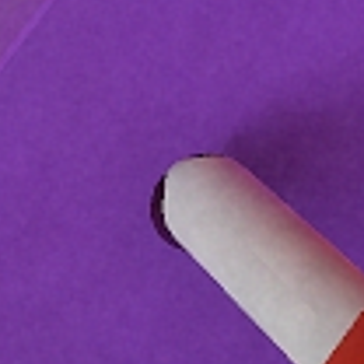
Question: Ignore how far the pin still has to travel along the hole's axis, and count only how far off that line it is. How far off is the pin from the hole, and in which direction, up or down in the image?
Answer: 4.9 mm up
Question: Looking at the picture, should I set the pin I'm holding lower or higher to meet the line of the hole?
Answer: lower
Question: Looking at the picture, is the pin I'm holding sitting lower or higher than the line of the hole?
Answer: higher
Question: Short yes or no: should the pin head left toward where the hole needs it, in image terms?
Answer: No
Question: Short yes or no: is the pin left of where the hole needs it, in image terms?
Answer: Yes
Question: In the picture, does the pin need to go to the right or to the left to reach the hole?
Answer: It needs to go to the right.
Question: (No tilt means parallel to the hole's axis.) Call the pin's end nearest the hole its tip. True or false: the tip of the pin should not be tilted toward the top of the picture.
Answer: False
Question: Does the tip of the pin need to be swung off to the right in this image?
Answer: Yes.
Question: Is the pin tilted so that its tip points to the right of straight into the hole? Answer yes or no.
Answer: no
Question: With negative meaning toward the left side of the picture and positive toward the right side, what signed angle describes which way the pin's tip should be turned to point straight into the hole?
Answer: +4°
